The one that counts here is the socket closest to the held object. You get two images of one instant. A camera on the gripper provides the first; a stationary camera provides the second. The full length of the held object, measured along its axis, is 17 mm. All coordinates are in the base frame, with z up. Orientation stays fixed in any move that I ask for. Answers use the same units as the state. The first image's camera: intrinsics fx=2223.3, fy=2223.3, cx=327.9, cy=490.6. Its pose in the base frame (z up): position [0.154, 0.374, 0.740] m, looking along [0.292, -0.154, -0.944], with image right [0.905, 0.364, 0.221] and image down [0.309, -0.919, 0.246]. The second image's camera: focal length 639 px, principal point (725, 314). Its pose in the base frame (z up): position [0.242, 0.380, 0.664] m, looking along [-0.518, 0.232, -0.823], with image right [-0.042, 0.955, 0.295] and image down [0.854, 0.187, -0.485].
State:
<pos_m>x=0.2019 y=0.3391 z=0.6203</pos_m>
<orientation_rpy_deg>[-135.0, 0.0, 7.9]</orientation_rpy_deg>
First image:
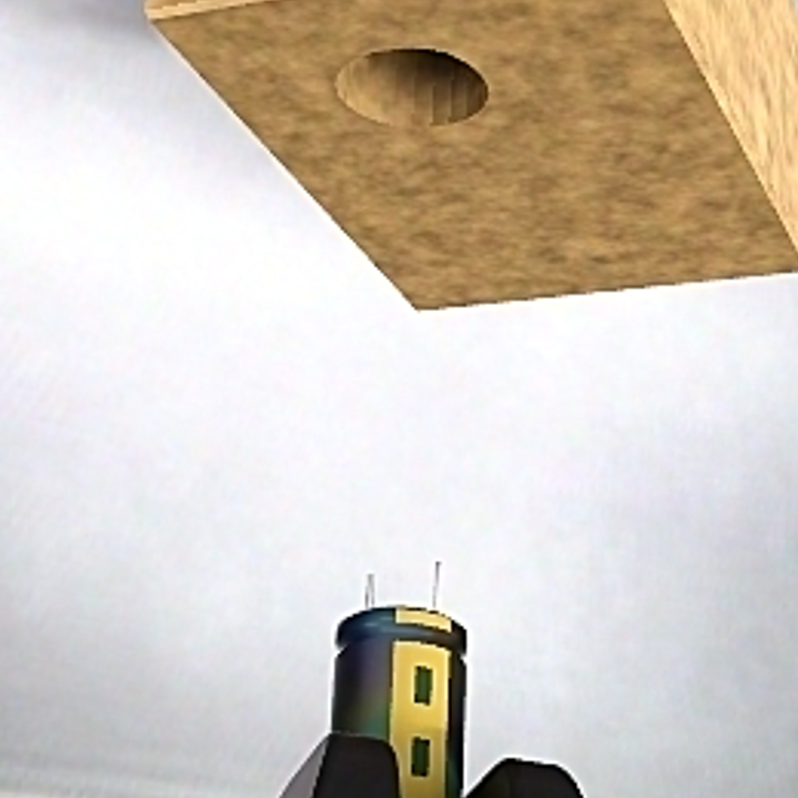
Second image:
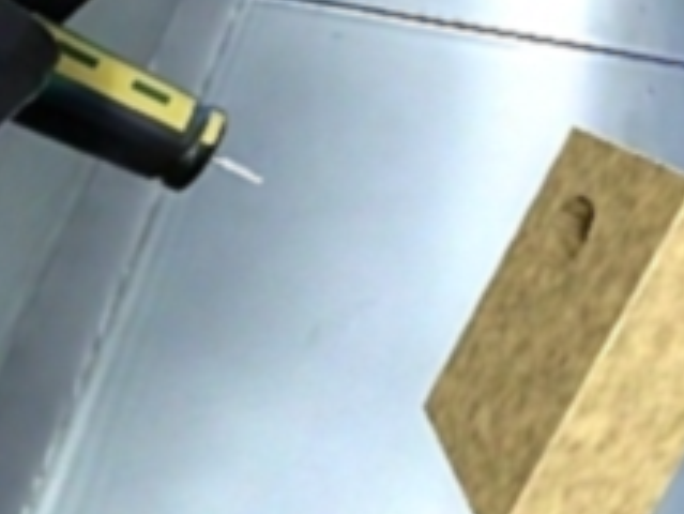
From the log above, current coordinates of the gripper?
x=0.2019 y=0.3391 z=0.6203
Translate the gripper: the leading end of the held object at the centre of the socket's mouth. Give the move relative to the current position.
x=-0.0085 y=0.0284 z=-0.0096
